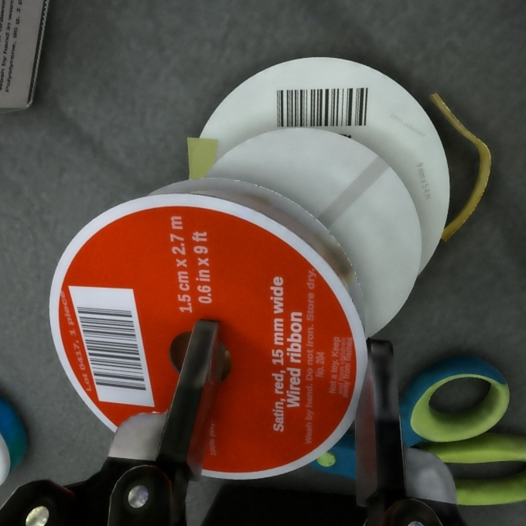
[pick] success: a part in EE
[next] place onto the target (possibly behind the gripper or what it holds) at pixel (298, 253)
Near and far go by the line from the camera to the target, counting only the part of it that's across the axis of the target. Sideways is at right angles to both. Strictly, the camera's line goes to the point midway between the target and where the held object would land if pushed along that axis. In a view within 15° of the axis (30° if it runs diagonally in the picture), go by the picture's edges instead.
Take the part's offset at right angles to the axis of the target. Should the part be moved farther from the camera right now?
No
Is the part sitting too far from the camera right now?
Yes
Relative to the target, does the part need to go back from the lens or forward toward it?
Forward toward the lens, 32.7 mm.
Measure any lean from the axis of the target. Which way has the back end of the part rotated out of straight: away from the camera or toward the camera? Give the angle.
Away from the camera, 4°
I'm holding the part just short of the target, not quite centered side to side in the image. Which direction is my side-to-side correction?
Rightward.
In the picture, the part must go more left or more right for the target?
More right
